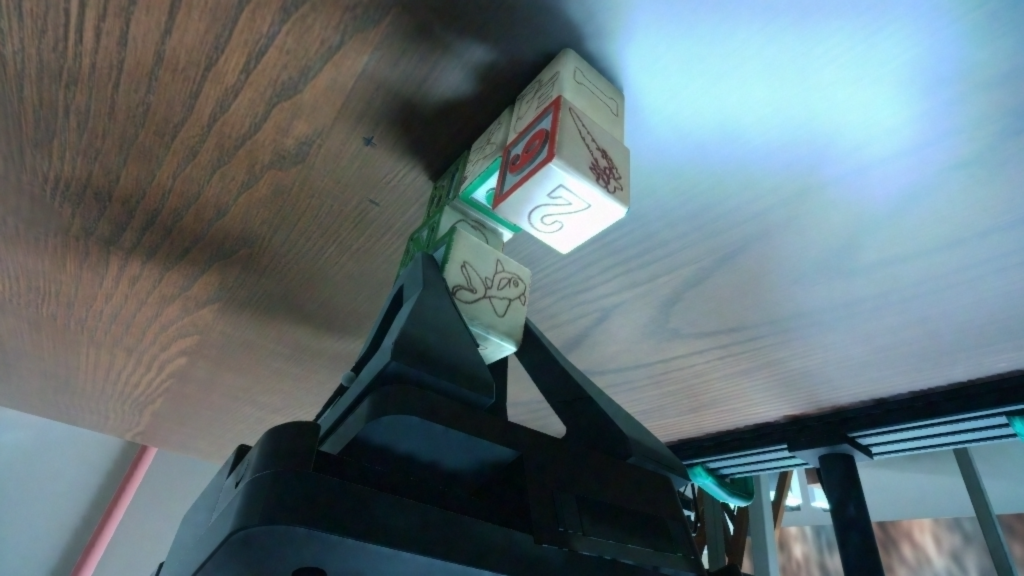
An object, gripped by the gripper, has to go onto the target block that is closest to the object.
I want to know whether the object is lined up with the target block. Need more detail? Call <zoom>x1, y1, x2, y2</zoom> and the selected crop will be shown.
<zoom>300, 20, 640, 360</zoom>
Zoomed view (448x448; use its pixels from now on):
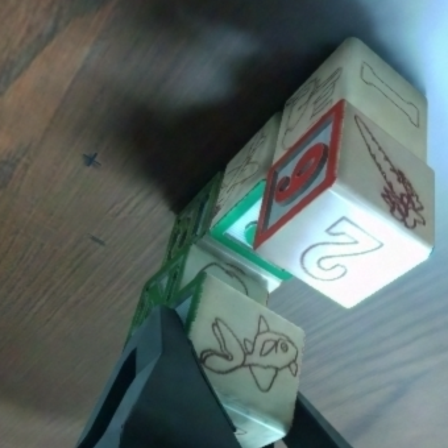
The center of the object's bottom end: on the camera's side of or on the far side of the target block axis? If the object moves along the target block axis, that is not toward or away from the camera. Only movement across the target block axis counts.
camera's side
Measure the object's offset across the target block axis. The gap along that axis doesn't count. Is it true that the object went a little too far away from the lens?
No
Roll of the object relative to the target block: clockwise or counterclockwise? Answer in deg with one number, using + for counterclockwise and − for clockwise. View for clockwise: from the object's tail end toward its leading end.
-1
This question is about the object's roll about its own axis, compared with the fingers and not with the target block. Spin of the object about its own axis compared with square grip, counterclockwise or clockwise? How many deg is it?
0°
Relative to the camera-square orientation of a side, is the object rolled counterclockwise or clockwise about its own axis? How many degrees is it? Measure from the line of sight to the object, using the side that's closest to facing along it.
clockwise, 27°
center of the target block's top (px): (276, 234)
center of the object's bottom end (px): (223, 323)
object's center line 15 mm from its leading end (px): (212, 373)
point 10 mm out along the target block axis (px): (271, 260)
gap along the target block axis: 38 mm
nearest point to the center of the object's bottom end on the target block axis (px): (256, 340)
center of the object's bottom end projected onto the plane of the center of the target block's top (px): (247, 218)
